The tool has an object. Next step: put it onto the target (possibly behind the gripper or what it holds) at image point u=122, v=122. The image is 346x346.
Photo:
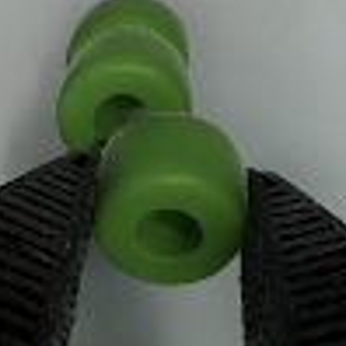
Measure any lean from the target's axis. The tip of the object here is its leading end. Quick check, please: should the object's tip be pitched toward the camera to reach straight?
No
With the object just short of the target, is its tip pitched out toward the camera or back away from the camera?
Out toward the camera
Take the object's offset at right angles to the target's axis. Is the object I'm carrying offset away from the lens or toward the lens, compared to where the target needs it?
It's offset away from the lens.
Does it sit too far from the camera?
Yes.
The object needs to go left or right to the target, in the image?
Left
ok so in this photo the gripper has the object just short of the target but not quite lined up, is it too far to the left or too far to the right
too far to the right
